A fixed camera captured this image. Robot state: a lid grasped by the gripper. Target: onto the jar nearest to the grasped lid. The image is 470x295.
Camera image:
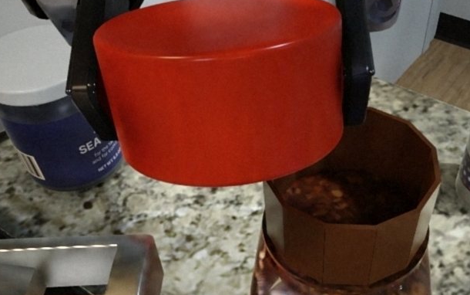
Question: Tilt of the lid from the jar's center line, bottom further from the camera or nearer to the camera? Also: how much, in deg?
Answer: 16 degrees nearer
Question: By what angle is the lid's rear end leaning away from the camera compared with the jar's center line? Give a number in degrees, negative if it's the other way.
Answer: 16
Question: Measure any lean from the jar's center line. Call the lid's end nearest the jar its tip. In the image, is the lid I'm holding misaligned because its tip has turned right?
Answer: Yes
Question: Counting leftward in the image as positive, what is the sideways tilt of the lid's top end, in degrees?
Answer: 2°
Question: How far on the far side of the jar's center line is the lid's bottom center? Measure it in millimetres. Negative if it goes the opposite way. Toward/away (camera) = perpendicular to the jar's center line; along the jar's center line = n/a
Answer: -3
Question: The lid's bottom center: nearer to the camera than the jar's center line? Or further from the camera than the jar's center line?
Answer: Nearer
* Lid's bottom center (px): (233, 135)
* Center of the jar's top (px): (350, 161)
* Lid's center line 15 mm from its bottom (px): (225, 77)
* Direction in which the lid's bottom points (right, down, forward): [0.07, 0.82, 0.57]
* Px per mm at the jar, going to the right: 3.6
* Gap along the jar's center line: 13 mm
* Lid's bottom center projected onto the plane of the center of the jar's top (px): (238, 172)
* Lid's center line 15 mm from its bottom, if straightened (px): (226, 85)
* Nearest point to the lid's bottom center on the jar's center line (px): (353, 123)
